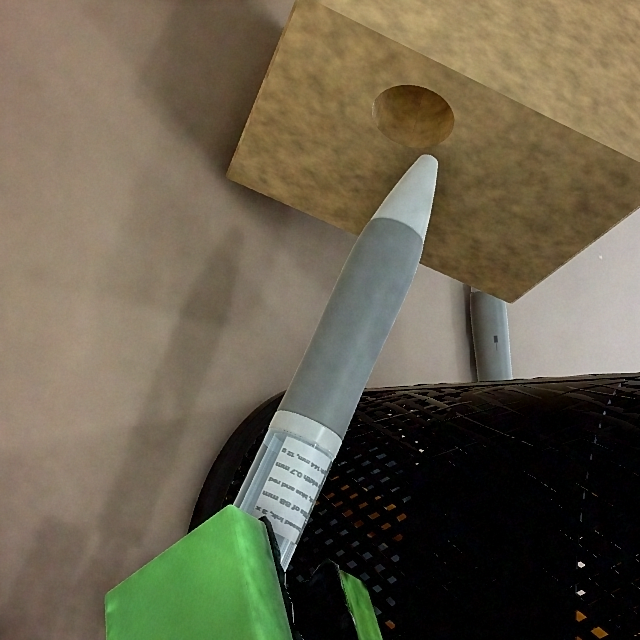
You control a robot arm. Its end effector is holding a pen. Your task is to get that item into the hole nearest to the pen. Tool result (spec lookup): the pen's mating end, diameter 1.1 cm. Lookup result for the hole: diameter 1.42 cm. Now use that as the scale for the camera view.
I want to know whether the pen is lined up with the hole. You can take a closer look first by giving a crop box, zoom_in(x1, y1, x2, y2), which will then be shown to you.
zoom_in(180, 10, 570, 400)
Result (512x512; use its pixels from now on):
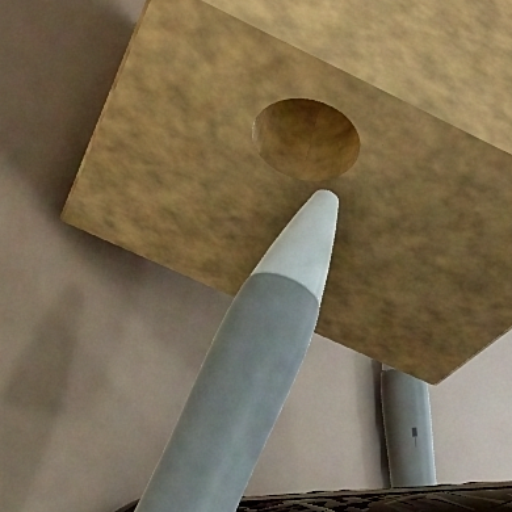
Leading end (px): (327, 197)
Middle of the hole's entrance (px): (305, 141)
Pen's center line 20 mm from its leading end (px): (269, 324)
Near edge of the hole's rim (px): (315, 100)
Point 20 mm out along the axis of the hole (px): (271, 260)
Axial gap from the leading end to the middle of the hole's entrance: 5.2 mm
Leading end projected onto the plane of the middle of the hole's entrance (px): (334, 168)

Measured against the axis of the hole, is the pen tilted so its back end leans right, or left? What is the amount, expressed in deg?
8° left

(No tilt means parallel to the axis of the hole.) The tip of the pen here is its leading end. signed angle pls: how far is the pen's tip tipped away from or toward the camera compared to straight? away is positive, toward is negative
-8°

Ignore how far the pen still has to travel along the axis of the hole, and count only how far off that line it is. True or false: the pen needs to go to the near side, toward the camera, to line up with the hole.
True
